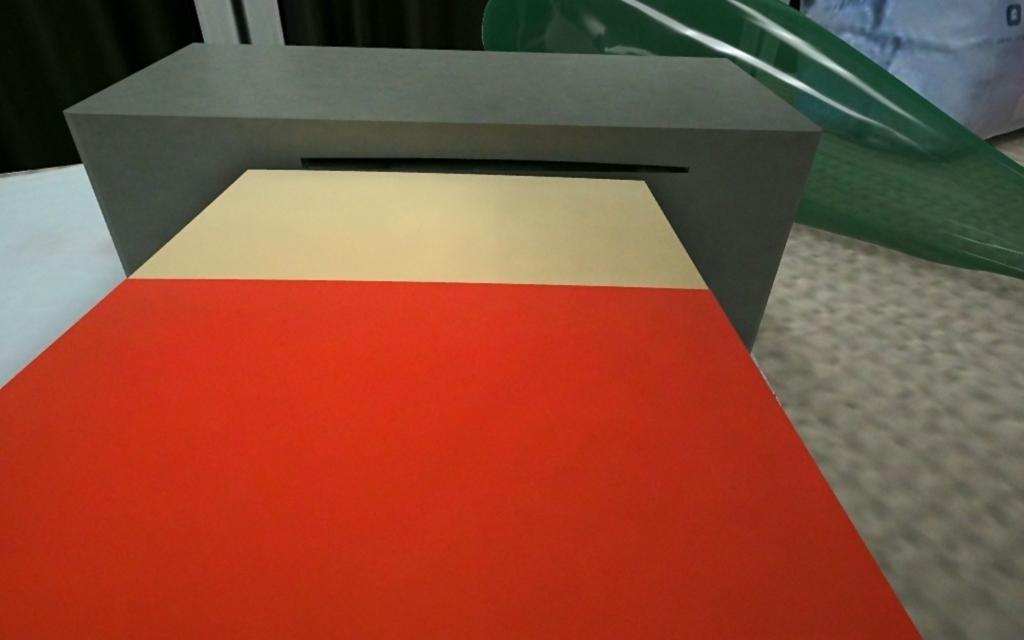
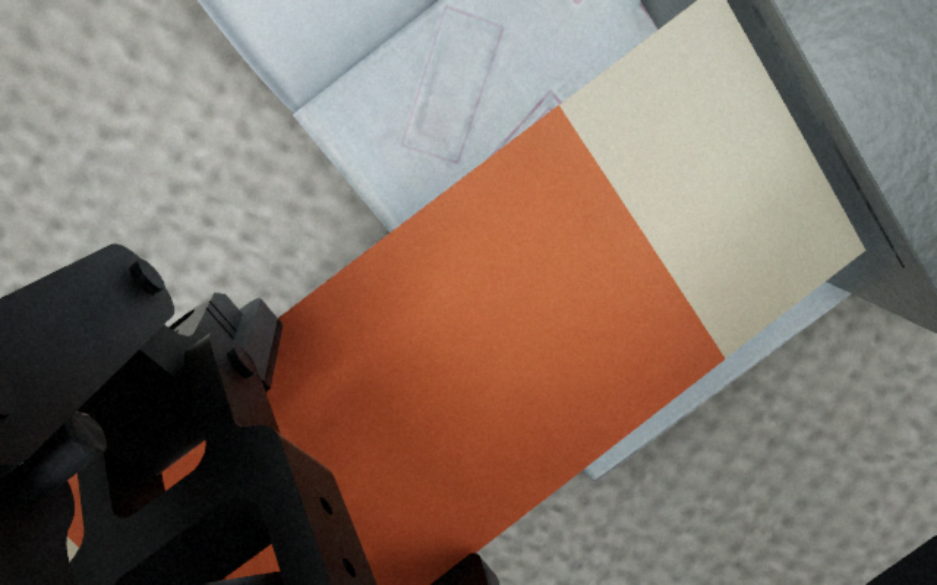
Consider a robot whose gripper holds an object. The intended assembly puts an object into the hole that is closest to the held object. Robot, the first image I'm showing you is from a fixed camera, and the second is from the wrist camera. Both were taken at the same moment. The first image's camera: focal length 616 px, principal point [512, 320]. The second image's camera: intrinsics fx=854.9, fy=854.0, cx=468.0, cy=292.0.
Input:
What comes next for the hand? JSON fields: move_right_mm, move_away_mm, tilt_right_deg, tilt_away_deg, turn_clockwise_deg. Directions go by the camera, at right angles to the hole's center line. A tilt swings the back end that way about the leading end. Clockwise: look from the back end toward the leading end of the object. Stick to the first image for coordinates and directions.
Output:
{"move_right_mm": 8.5, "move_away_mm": -1.0, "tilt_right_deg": 1, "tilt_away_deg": 4, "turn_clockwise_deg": 0}
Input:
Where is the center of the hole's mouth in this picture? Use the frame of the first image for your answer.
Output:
[497, 164]
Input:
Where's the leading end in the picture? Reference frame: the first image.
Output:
[447, 175]
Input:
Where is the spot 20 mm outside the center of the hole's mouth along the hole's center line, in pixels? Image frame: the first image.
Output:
[497, 213]
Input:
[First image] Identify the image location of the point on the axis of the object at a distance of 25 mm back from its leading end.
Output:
[432, 233]
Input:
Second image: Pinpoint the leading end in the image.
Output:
[795, 125]
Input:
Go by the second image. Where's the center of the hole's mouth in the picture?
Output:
[833, 144]
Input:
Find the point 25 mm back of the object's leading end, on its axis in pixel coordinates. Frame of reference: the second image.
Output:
[702, 197]
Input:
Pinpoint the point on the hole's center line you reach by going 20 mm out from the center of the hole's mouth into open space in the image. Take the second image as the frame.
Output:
[757, 201]
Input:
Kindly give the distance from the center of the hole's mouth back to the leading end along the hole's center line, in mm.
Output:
4.7
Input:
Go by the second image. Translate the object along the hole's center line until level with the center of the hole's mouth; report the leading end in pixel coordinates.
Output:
[814, 111]
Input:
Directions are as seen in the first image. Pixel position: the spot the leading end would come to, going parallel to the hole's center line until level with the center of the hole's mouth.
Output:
[449, 165]
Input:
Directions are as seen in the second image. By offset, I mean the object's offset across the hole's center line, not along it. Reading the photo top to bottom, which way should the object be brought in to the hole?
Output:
Toward the bottom
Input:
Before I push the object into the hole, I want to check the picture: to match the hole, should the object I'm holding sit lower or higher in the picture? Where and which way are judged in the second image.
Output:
lower
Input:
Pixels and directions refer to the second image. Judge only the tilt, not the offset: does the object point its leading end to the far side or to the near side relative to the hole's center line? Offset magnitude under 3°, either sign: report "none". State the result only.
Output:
far side
